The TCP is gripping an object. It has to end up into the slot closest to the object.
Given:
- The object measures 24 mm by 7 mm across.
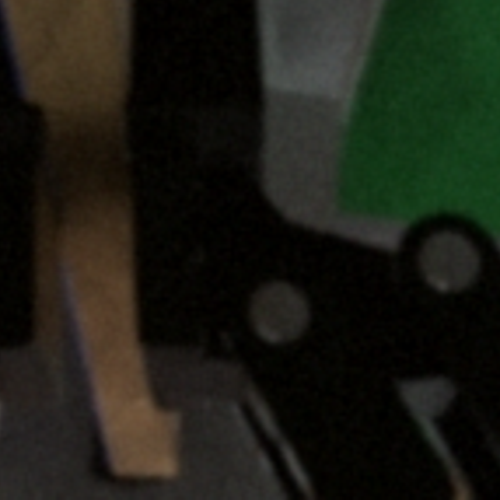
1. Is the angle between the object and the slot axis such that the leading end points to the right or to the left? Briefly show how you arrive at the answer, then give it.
Leading end at (146,358)
50 mm back along its center line: (114,153)
If it were straight, that would be at (218,306)
The difference has a component of 94.2 px to the left
At about 12.35 px/mm, that's 94.2 / 12.35 = 7.6 mm
Its rear end leans asin(7.6 / 50) = 9° that way, so its leading end points to the right
So: Right
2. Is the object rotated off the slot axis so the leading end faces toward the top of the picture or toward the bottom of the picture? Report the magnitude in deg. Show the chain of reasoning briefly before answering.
Leading end at (146,358)
50 mm back along its center line: (114,153)
If it were straight, that would be at (218,306)
The difference has a component of 157.4 px toward the top of the picture
At about 12.62 px/mm, that's 157.4 / 12.62 = 12.5 mm
Its rear end leans asin(12.5 / 50) = 14° that way, so its leading end points toward the bottom of the picture
So: Down, 14°
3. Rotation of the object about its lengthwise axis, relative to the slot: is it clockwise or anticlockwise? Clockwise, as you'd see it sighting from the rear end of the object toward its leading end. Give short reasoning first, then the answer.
Across its leading end, its midline runs from (113,357) to (180,359)
Matched to the slot, that would run from (113,355) to (180,362)
So it's rolled about 5° anticlockwise
So: Anticlockwise
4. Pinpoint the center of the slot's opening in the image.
(137,365)
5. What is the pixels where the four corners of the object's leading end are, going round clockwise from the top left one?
(117,249), (181,250), (179,477), (109,475)
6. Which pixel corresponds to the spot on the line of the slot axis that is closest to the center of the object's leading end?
(147,357)
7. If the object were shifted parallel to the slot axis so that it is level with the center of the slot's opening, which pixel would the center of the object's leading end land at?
(136,366)
